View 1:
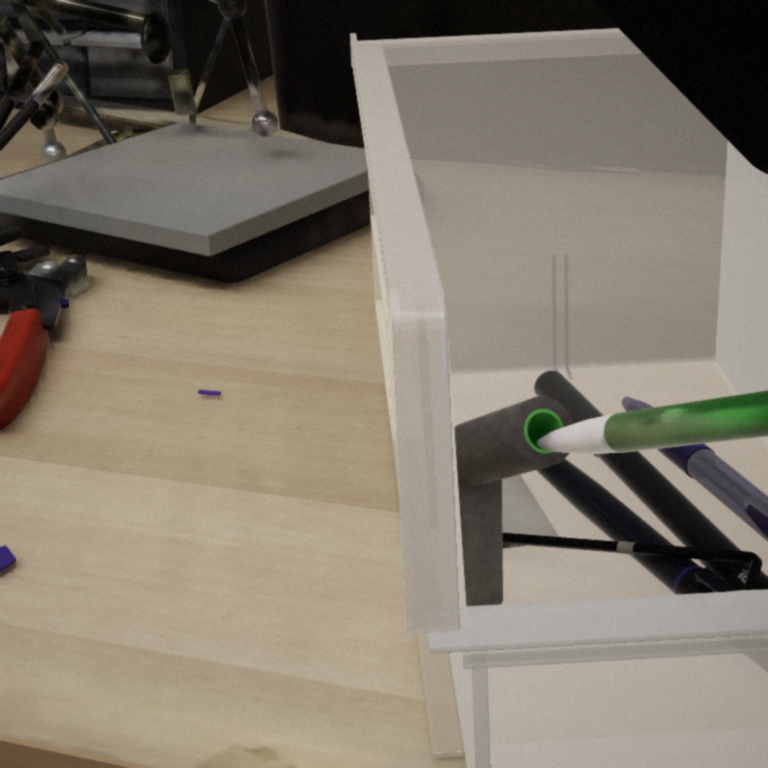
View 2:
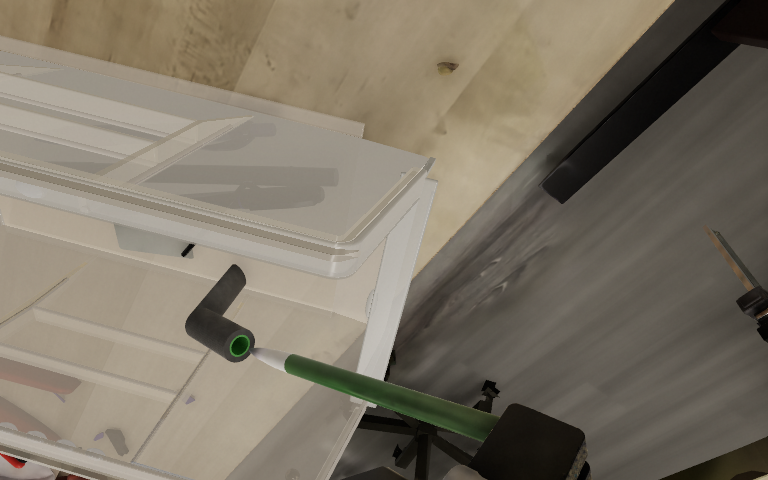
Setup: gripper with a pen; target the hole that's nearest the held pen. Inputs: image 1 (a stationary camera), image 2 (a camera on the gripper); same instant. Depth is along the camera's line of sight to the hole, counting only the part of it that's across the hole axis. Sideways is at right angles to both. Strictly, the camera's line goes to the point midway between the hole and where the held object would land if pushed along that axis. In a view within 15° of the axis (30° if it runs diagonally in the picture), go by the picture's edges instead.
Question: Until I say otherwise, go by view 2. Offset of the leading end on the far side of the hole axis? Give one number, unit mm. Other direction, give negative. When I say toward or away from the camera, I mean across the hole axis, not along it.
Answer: 4.4
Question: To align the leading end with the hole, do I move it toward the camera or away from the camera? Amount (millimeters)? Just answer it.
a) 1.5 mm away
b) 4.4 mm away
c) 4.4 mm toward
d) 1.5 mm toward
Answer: c
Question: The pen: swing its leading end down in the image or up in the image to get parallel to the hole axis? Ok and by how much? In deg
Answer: 7 degrees up
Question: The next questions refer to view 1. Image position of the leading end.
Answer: (538, 443)
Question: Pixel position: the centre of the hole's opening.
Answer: (544, 431)
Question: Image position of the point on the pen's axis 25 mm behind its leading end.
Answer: (601, 435)
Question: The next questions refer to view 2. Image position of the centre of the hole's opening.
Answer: (239, 345)
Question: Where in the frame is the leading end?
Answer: (249, 349)
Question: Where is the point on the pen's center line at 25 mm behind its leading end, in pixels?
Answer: (282, 360)
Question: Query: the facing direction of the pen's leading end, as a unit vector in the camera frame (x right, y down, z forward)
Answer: [-0.77, -0.04, 0.63]
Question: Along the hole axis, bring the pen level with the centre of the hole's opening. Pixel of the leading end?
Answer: (247, 348)
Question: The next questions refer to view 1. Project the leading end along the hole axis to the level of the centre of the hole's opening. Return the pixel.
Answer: (533, 444)
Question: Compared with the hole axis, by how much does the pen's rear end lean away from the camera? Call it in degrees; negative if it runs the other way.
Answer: 5
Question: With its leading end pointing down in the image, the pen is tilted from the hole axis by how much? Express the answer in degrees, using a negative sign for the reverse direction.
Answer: -5
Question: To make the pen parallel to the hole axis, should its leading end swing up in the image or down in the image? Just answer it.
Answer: down
